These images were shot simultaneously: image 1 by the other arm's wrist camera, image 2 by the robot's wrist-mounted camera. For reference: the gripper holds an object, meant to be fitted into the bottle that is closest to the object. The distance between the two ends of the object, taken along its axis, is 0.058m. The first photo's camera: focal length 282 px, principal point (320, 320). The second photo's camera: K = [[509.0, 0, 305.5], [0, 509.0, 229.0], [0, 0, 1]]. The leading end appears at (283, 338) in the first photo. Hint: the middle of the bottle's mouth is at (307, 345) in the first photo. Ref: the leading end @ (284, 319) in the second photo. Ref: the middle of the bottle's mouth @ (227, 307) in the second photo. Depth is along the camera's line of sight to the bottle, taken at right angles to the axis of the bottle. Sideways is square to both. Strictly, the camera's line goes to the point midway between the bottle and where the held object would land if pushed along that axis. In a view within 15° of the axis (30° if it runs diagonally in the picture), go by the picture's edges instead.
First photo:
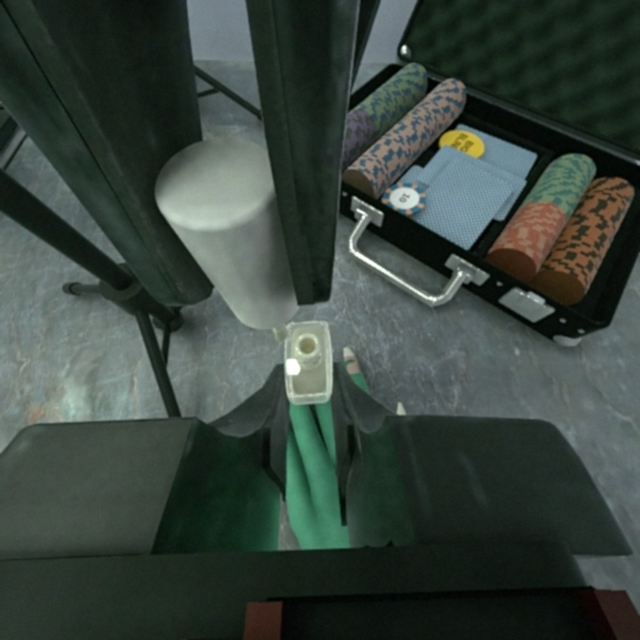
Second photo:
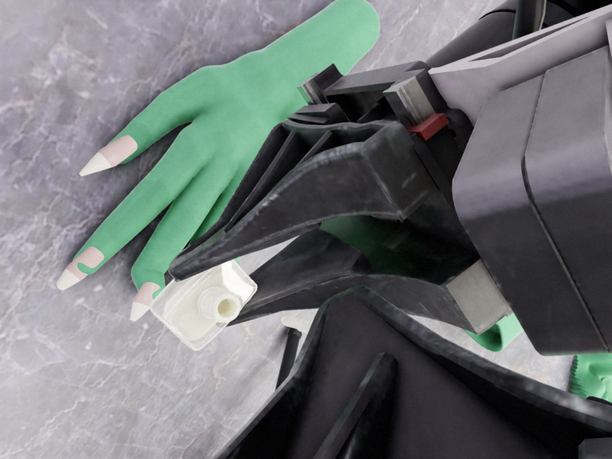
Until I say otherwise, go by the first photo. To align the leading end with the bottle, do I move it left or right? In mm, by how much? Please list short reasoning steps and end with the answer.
Leading end at (283, 338), bottle at (307, 345)
Gap along the axis ≈ 26.8 mm
Pushed straight in, it lands at (291, 360)
Its miss has a component of 19.2 px left
Scale that way ≈ 2.5 px/mm
Offset = 19.2 / 2.5 = 7.7 mm
=> Right, 7.7 mm
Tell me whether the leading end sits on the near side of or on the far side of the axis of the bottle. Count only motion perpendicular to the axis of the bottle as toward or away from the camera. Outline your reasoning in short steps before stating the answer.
The first photo: leading end at (283, 338), bottle at (307, 345)
The second photo: leading end at (284, 319), bottle at (227, 307)
Let g be the gap along the axis, d the offset away from the first photo's camera, and s the offset to the right in the first photo
s ≈ -7.7 mm
In the first photo it looks 3.1 mm out along the axis: 0.31 g + 0.95 d + 0.1 s = 3.1
In the second photo it looks 18.7 mm out along the axis: 0.4 g - 0.26 d - 0.88 s = 18.7
Solving: g = 26.8 mm, d = -4.7 mm
=> Near side
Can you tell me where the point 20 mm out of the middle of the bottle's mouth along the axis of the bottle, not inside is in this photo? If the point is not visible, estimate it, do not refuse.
(305, 327)
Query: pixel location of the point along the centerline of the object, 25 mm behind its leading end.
(268, 301)
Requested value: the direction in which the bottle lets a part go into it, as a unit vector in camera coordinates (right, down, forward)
[-0.01, 0.39, 0.92]
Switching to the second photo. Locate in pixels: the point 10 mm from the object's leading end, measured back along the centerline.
(300, 324)
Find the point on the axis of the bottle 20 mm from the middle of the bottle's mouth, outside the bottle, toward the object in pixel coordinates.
(250, 315)
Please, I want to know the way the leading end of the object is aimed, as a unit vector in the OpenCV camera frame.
[-0.53, -0.02, 0.85]
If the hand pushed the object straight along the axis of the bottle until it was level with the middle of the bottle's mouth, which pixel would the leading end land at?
(249, 308)
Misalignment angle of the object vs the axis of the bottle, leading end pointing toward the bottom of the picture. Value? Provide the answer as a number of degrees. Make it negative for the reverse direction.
-1
